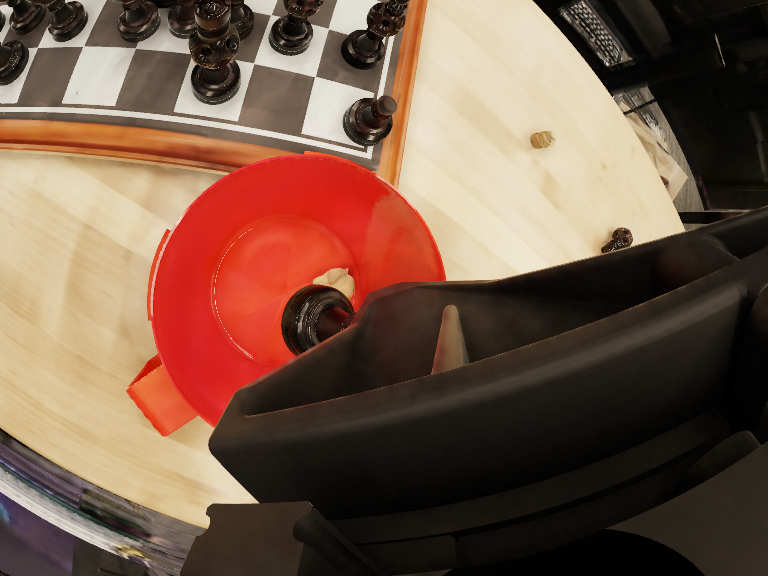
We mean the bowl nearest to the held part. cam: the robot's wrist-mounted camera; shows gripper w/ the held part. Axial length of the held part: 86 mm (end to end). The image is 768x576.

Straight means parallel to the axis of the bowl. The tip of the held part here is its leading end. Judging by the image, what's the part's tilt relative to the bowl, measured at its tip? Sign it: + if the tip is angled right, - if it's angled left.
-20°
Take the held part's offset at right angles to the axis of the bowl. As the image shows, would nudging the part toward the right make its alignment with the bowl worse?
No
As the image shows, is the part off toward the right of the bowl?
No
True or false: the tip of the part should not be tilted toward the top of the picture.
False
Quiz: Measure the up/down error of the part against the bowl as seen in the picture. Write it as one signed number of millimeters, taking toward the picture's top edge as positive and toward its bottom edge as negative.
-1 mm
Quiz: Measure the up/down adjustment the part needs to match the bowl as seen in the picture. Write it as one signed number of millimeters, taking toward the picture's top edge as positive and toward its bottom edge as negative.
+1 mm
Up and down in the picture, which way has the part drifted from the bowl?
Down
